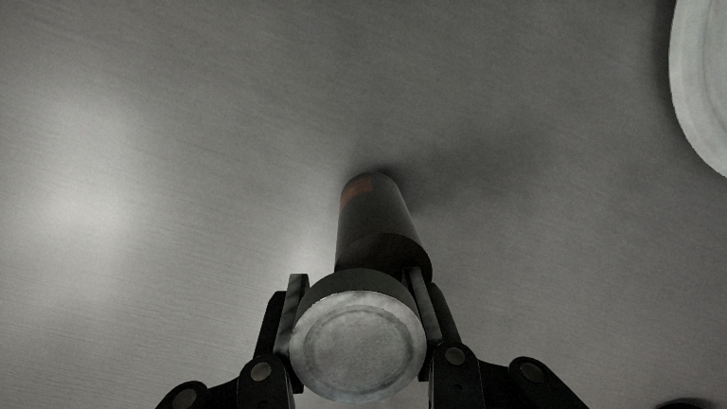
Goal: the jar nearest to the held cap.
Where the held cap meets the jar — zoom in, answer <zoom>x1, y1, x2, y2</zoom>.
<zoom>230, 140, 490, 400</zoom>
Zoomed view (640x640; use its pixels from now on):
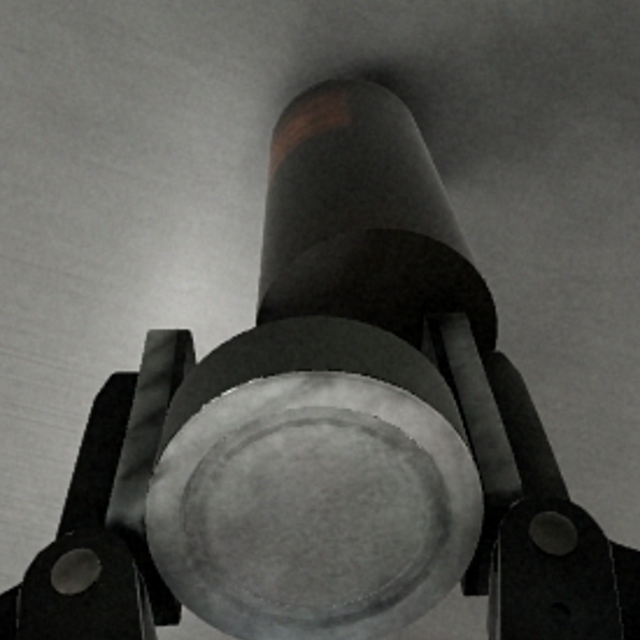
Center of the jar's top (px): [377, 338]
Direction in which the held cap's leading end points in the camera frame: [-0.04, -0.31, 0.95]
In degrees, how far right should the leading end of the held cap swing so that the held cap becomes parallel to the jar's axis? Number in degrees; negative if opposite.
0
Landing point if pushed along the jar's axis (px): [309, 341]
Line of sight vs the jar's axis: 35 deg
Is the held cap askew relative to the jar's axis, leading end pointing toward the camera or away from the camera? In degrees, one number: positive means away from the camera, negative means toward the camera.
3
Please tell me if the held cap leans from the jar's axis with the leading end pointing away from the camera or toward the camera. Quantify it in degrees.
3 deg away
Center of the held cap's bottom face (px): [313, 450]
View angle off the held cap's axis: 38 deg
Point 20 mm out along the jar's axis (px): [391, 421]
